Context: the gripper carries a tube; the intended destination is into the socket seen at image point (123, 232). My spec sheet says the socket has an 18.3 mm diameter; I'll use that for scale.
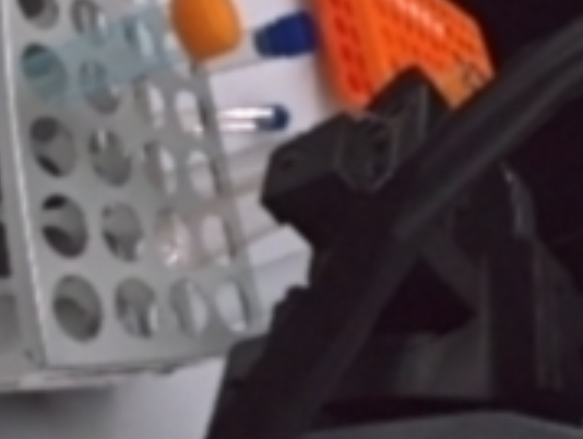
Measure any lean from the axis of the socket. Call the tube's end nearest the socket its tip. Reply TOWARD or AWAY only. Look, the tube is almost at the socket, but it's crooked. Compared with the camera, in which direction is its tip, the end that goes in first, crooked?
TOWARD
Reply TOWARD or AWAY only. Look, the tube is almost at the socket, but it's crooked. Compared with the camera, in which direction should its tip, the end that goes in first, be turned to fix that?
AWAY
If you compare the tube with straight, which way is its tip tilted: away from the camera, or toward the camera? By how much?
Toward the camera, 2.9 degrees
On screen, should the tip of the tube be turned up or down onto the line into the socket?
up
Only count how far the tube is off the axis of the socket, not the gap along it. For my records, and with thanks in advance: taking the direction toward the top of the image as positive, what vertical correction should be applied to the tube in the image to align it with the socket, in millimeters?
+9.3 mm
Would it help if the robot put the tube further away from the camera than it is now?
Yes
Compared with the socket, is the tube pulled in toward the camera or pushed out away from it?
Pulled in
